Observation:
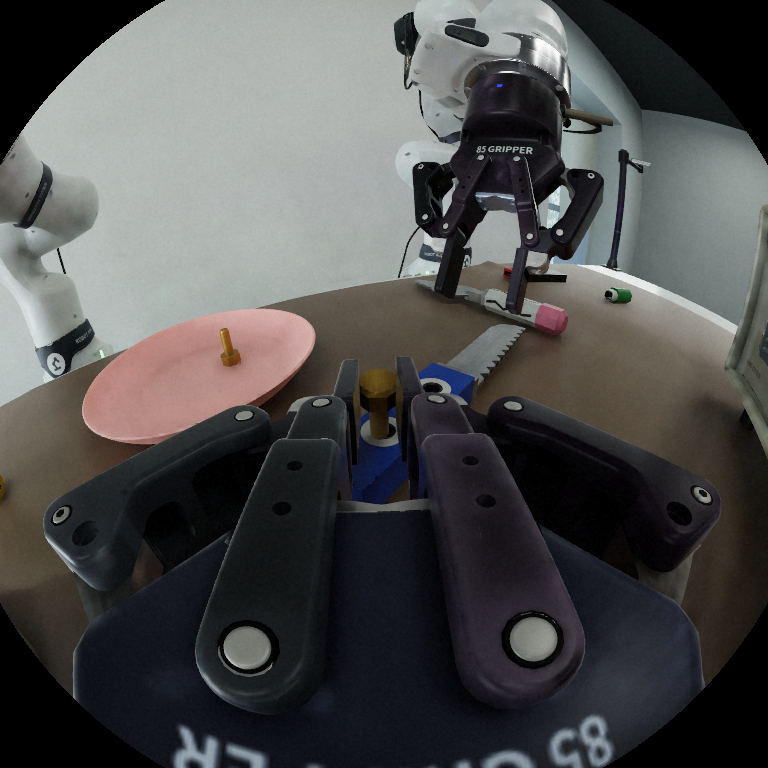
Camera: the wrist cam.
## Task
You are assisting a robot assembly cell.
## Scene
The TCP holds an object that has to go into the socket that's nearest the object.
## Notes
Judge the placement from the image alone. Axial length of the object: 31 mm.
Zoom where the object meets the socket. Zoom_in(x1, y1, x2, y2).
zoom_in(320, 380, 420, 480)
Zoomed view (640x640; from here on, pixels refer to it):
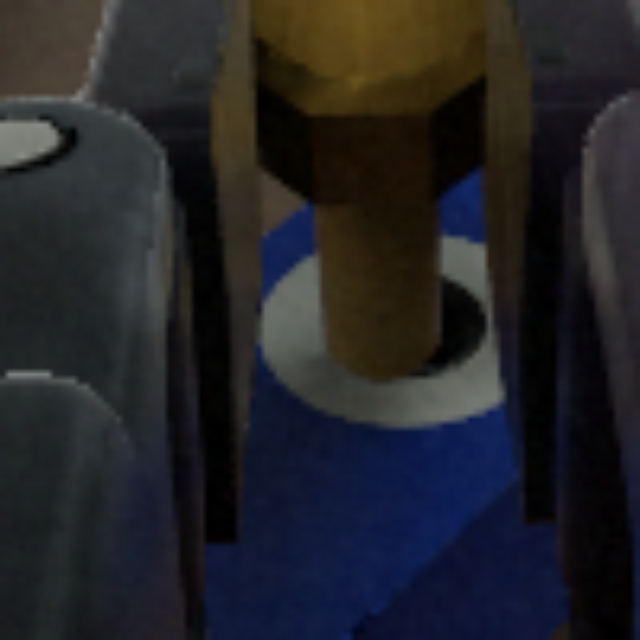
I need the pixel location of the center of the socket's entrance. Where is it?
(405, 323)
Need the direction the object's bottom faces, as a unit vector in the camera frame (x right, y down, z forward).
[0.02, 0.76, 0.64]
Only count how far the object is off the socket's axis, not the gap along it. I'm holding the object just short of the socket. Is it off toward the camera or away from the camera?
It's off toward the camera.
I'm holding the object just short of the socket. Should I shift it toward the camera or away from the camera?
I should shift it away from the camera.
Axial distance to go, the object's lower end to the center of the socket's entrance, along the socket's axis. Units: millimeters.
2.6 mm
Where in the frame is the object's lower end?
(382, 349)
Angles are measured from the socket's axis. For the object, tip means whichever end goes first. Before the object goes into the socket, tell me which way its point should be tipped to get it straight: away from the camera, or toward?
Toward
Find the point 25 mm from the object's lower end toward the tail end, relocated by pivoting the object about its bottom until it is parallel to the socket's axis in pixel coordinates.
(373, 42)
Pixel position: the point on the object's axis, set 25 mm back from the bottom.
(371, 75)
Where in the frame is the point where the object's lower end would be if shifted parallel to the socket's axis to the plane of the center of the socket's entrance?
(383, 376)
